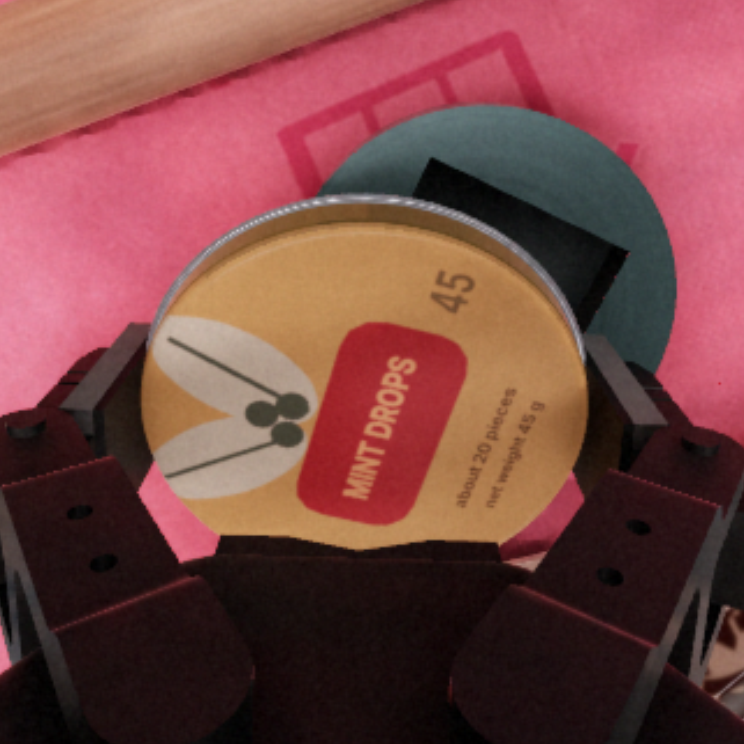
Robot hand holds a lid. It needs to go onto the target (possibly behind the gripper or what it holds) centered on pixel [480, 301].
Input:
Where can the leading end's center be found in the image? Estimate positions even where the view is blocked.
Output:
(365, 392)
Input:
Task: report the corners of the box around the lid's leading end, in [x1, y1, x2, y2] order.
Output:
[145, 192, 585, 550]
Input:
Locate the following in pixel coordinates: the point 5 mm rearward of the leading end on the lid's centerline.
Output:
(364, 410)
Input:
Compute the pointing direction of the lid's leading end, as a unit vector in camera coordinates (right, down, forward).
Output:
[0.01, -0.42, 0.91]
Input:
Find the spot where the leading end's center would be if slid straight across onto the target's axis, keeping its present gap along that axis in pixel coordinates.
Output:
(489, 322)
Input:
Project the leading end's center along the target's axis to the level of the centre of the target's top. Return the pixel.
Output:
(366, 366)
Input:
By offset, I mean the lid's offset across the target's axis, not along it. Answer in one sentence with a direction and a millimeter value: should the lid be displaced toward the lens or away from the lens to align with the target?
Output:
It should be displaced 9.9 mm toward the lens.
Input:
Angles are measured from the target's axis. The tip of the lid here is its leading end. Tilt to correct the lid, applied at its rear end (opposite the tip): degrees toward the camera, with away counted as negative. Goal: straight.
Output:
14°
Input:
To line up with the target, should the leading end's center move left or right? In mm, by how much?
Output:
Right, 23.3 mm
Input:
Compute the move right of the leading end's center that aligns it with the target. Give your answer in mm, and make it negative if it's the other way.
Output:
+23.3
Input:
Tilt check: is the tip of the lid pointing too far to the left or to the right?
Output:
right
